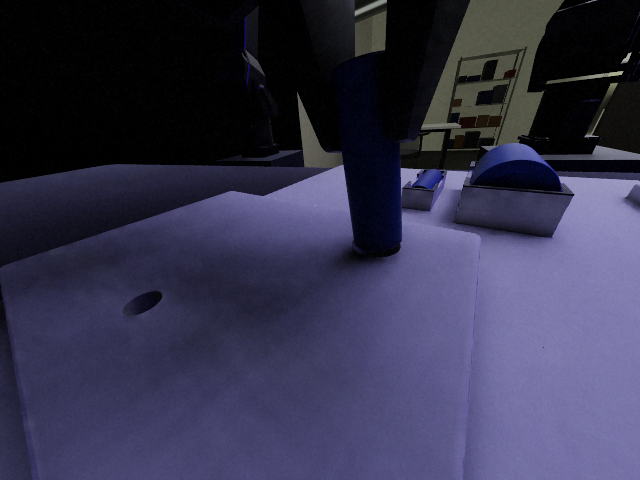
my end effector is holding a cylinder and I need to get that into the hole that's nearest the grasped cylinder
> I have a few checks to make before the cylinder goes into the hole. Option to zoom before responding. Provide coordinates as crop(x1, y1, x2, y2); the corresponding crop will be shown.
crop(240, 0, 550, 310)
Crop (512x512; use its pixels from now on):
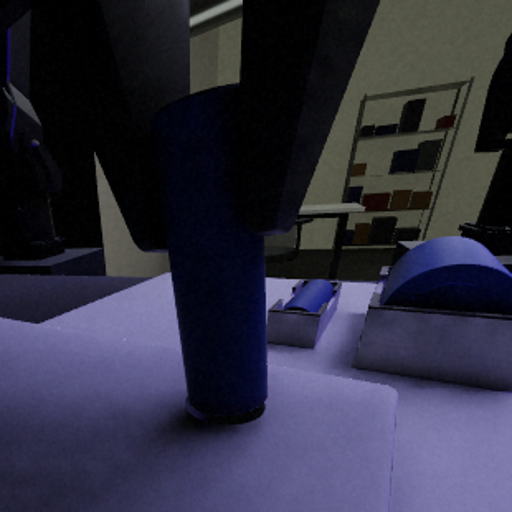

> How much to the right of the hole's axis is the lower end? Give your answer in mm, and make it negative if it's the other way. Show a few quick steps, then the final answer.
Lower end at [227, 397], hole at [223, 402]
Gap along the axis ≈ 2.6 mm
Pushed straight in, it lands at [226, 407]
Its miss has a component of 2.7 px to the right
Scale that way ≈ 4.79 px/mm
Offset = 2.7 / 4.79 = 0.6 mm
=> +0.6

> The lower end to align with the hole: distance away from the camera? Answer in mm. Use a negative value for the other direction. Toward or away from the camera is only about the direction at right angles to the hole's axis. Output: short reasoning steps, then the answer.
Lower end at [227, 397], hole at [223, 402]
Gap along the axis ≈ 2.6 mm
Pushed straight in, it lands at [226, 407]
Its miss has a component of 4.9 px nearer to the camera
Scale that way ≈ 2.37 px/mm
Offset = 4.9 / 2.37 = 2.1 mm
=> +2.1

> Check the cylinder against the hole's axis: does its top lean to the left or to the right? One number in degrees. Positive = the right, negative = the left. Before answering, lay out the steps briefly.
Lower end at [227, 397]
30 mm back along its center line: [214, 244]
If it were straight, that would be at [238, 242]
The difference has a component of 23.9 px to the left
At about 6.06 px/mm, that's 23.9 / 6.06 = 3.9 mm
Its top leans asin(3.9 / 30) = 7° that way, so its lower end points to the right
=> -7

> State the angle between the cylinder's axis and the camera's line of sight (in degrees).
61

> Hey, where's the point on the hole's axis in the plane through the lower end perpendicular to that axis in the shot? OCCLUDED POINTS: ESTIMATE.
[224, 392]
